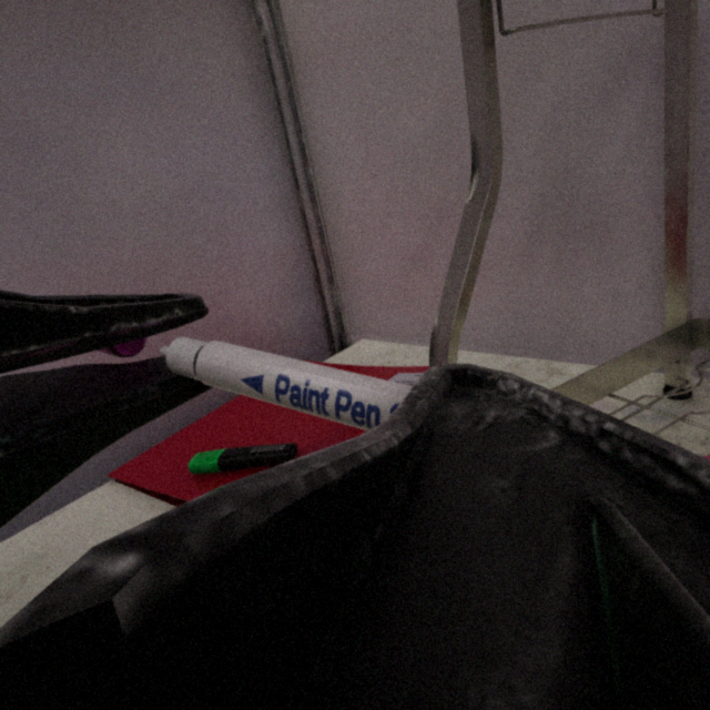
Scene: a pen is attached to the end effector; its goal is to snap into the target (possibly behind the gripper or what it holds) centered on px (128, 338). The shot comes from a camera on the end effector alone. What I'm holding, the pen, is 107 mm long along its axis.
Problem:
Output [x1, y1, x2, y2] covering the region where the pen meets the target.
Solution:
[0, 200, 310, 510]
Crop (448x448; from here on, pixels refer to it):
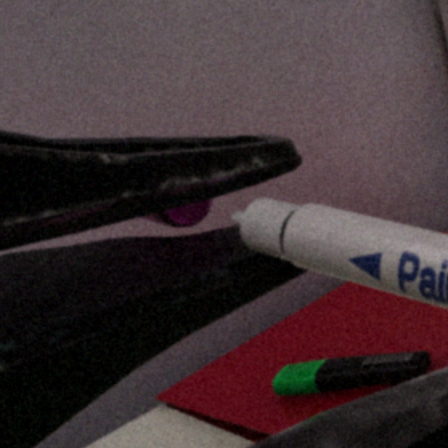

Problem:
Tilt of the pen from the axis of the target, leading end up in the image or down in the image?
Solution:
up

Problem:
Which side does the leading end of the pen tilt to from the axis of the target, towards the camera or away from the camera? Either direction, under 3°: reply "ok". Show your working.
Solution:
Leading end at (233, 217)
30 mm back along its center line: (396, 259)
If it were straight, that would be at (362, 244)
The difference has a component of 39.9 px away from the camera
At about 5.92 px/mm, that's 39.9 / 5.92 = 6.7 mm
Its back end leans asin(6.7 / 30) = 13° that way, so its leading end points towards the camera
=> towards

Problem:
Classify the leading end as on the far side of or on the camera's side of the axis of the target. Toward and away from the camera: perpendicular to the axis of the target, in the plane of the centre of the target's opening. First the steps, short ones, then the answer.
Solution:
Leading end at (233, 217), target at (186, 199)
Gap along the axis ≈ 29.7 mm
Pushed straight in, it lands at (142, 197)
Its miss has a component of 43.3 px towards the camera
Scale that way ≈ 5.53 px/mm
Offset = 43.3 / 5.53 = 7.8 mm
=> camera's side
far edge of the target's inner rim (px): (209, 204)
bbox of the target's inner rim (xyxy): [162, 175, 209, 223]
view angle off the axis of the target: 28°
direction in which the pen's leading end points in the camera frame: [-0.88, -0.19, 0.44]
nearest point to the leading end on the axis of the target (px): (280, 218)
